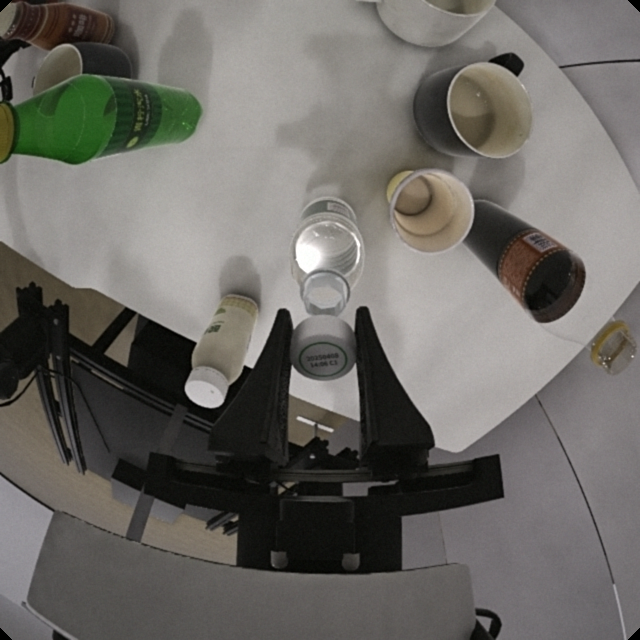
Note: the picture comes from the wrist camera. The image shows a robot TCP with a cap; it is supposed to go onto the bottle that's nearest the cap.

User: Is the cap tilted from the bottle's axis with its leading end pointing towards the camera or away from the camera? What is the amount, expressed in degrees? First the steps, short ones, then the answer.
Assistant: If it were straight, the cap would be seen about 38° from end-on
It's seen about 41° from end-on
Its back end leans 41 - 38 = 3° away from the camera, so its leading end points towards the camera
So: 3° towards
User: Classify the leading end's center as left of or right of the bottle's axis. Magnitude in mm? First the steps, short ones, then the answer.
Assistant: Leading end at [323, 339], bottle at [324, 303]
Gap along the axis ≈ 34.2 mm
Pushed straight on, it lands at [324, 303]
Its miss has a component of 0.2 px right
Scale that way ≈ 1.72 px/mm
Offset = 0.2 / 1.72 = 0.1 mm
So: 0.1 mm right
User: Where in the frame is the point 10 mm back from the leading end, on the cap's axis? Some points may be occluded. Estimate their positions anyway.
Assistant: [323, 353]
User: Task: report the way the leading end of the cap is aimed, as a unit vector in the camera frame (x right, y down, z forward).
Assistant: [0.03, -0.60, 0.80]
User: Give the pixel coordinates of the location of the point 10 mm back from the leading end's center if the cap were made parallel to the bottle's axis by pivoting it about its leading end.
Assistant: [323, 353]
